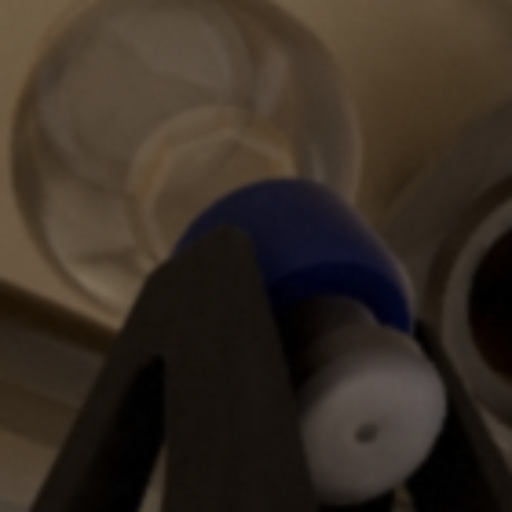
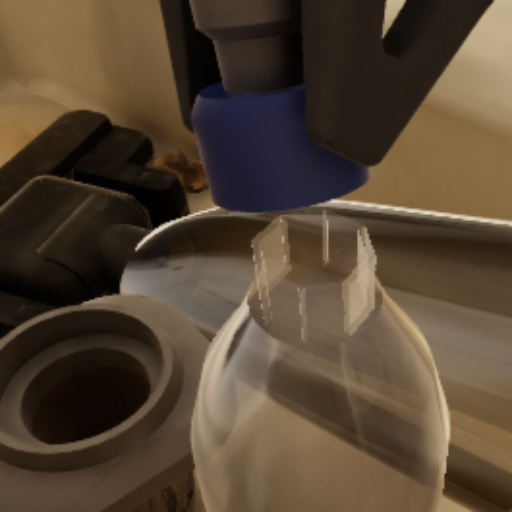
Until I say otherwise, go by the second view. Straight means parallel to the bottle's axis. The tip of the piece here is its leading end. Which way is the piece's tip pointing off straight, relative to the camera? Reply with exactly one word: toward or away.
toward
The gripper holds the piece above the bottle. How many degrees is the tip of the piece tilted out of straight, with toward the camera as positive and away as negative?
+20°
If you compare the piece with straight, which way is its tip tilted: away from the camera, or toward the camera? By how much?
Toward the camera, 20 degrees
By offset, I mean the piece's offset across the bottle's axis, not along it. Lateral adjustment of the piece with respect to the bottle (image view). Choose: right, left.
Right
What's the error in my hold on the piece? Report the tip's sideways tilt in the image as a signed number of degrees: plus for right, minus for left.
7°
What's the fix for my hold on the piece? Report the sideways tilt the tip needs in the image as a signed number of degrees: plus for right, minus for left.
-7°
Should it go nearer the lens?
Yes
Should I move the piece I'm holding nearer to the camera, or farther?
I should move it nearer.
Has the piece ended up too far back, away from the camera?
Yes
